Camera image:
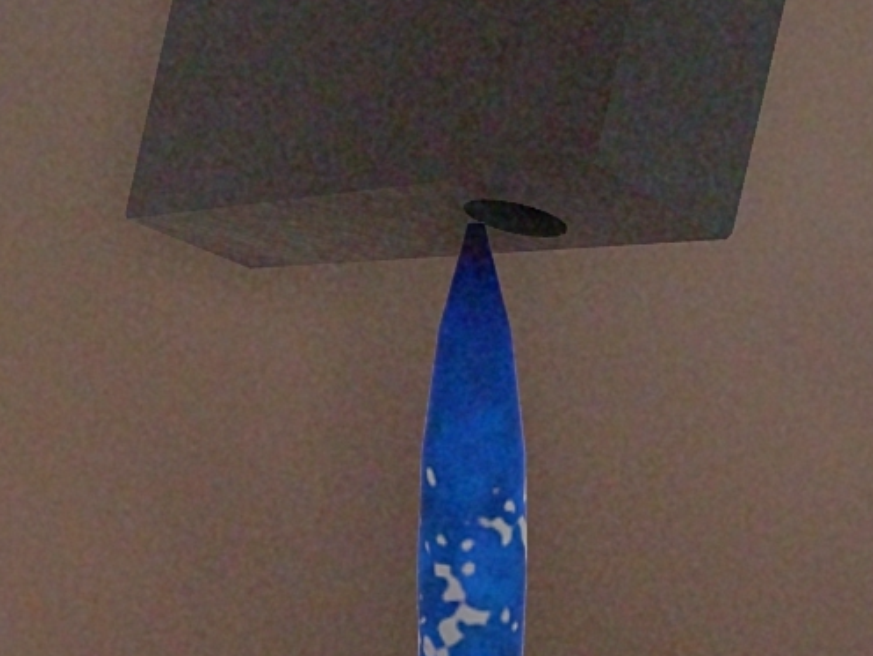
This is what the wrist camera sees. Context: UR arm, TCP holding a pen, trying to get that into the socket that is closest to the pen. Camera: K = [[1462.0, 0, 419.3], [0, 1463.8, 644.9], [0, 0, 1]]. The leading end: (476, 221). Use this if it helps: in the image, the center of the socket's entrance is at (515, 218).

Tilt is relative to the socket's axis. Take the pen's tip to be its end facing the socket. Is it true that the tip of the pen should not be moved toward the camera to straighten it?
Yes
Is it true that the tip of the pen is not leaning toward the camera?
No
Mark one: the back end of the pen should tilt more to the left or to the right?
left
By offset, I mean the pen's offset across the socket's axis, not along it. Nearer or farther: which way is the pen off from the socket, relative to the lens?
Farther
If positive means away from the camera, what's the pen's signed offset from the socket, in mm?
+2 mm
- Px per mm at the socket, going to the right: 10.6
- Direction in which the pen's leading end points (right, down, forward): [0.01, -0.97, -0.24]
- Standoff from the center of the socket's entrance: 1 mm
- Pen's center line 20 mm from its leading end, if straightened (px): (430, 425)
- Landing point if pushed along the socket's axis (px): (477, 216)
